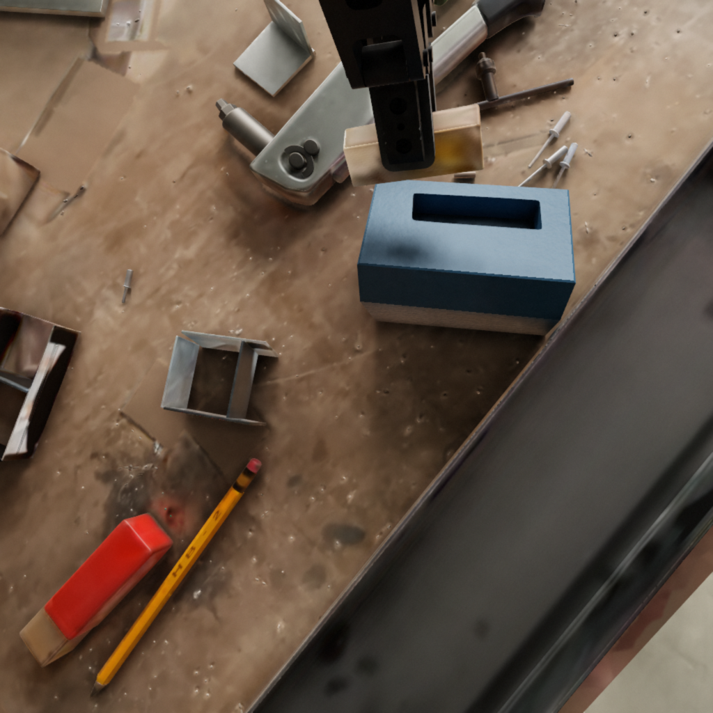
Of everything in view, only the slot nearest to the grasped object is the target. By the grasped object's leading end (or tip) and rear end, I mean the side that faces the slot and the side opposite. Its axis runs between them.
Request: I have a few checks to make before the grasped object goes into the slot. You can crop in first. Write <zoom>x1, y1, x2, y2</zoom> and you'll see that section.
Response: <zoom>250, 40, 630, 420</zoom>
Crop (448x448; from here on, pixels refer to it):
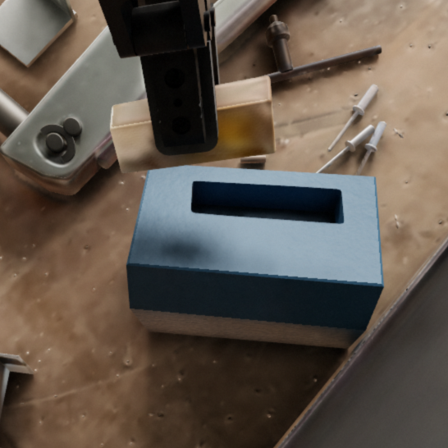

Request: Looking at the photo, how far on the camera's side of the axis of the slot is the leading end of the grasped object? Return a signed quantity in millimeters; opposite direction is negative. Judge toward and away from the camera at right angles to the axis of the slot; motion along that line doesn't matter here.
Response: 7.8

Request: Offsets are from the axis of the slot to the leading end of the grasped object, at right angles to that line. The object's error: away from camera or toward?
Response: Toward the camera.

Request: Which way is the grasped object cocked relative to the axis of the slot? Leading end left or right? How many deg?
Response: right, 11 deg

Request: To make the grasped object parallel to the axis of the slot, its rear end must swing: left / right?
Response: right

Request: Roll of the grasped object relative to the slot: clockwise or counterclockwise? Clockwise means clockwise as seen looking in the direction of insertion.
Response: counterclockwise

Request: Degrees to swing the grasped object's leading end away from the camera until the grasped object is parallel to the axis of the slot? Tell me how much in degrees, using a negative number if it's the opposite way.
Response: 5

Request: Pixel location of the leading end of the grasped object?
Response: [195, 152]

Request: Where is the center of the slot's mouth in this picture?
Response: [265, 201]

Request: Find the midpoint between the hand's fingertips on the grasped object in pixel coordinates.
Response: [188, 112]

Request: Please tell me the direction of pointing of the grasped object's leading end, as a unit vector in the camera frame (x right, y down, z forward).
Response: [0.24, 0.64, 0.73]

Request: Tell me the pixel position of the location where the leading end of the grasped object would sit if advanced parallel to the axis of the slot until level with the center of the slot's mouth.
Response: [193, 209]
